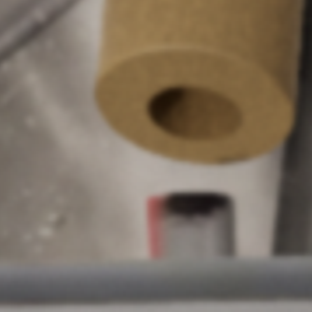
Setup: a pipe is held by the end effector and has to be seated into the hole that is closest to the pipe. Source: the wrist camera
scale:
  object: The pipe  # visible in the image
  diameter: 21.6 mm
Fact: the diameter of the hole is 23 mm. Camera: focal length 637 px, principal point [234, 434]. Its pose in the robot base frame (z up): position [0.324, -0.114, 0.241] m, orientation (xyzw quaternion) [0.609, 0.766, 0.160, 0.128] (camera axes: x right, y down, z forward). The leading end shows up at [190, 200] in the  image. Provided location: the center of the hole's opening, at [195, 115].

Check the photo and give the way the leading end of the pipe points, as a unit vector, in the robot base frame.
[-0.94, -0.25, -0.23]
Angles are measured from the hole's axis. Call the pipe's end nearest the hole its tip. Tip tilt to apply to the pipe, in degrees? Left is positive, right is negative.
-8°
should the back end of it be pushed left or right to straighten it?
left
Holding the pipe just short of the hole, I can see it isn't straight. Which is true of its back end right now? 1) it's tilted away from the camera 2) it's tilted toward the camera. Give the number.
1
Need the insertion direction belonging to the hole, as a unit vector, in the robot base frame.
[-0.88, -0.12, -0.47]
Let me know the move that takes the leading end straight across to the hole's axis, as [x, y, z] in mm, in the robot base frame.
[-0.7, -0.5, 1.5]
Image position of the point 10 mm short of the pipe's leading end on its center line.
[192, 243]
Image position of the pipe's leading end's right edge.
[234, 199]
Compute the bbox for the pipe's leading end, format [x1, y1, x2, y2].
[145, 191, 234, 208]
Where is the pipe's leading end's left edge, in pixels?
[145, 201]
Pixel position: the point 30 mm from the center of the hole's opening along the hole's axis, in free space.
[185, 235]
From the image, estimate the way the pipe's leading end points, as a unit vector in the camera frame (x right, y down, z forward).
[-0.04, -0.98, -0.18]
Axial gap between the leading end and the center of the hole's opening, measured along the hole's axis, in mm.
20.6 mm
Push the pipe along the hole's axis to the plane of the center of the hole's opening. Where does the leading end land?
[197, 119]
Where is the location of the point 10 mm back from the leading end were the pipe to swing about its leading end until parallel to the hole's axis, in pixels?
[186, 240]
